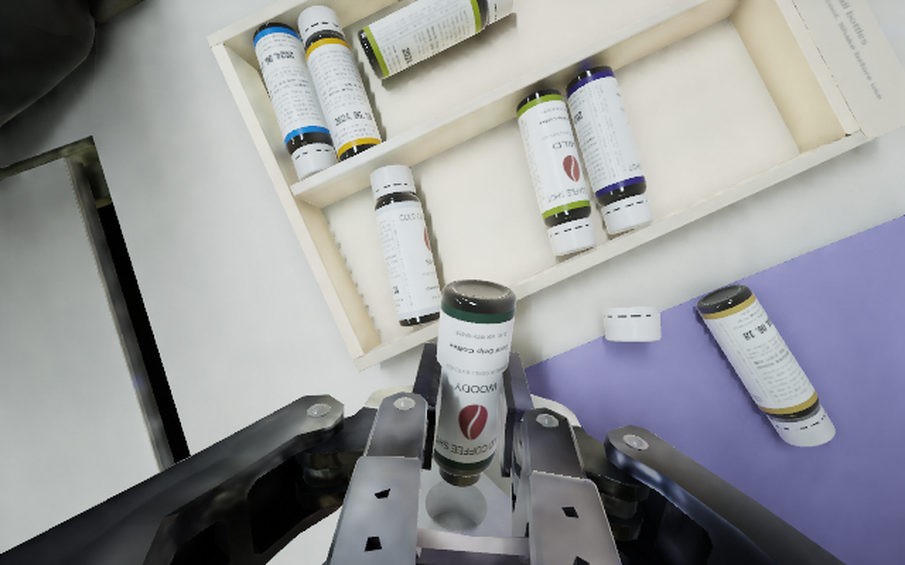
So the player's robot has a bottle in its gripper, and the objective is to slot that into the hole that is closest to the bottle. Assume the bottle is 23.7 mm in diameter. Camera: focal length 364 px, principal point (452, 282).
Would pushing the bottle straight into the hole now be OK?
No. Tilt the bottle's rear end 2° away from the camera, pivoting on its leading end. Move the bottle 6.4 mm away from the camera. Then guide it straight in.

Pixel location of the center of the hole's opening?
(456, 503)

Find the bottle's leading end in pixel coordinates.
(460, 468)

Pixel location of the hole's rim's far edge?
(458, 479)

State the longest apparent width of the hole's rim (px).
63

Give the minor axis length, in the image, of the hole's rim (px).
52

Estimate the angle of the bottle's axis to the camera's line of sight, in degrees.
46

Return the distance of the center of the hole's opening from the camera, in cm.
17.1 cm

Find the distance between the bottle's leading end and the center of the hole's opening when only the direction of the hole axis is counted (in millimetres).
22.2

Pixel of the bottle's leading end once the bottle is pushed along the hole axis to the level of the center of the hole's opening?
(454, 517)
